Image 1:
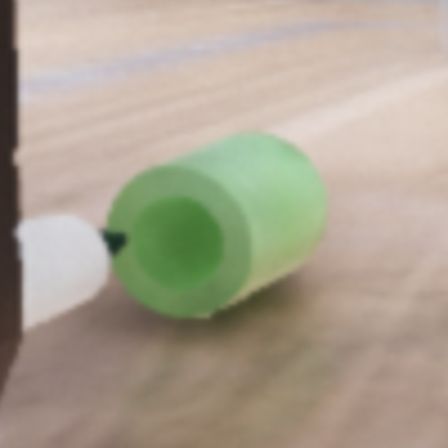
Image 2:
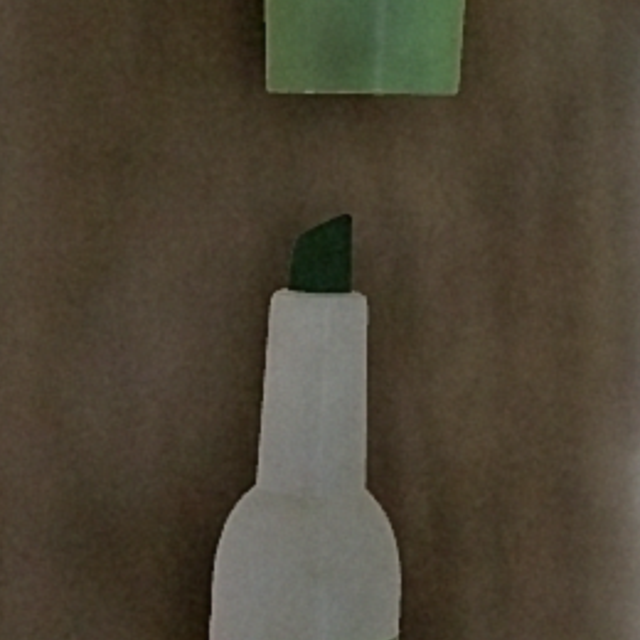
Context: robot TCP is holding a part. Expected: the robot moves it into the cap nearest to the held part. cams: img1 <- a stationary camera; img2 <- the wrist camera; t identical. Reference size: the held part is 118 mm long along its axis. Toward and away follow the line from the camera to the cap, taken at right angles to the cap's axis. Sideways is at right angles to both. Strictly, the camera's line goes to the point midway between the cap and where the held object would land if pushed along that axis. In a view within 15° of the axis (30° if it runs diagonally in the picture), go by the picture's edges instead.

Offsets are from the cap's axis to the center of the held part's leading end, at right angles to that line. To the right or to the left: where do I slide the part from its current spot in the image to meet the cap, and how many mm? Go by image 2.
To the right, 2.1 mm
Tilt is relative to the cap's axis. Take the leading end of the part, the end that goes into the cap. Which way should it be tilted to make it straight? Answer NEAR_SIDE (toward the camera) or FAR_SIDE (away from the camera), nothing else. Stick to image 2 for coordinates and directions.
NEAR_SIDE
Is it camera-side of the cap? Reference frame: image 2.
Yes.
